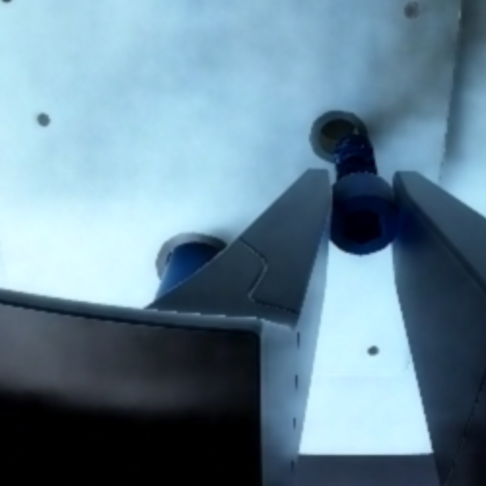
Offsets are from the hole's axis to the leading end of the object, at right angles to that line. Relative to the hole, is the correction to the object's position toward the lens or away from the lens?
Toward the lens

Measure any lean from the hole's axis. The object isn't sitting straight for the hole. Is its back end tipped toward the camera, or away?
Away

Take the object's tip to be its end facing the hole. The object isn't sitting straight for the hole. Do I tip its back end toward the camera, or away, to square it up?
Toward

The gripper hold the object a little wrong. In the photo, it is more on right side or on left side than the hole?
Right side

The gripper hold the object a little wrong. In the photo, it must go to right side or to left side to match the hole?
Left side
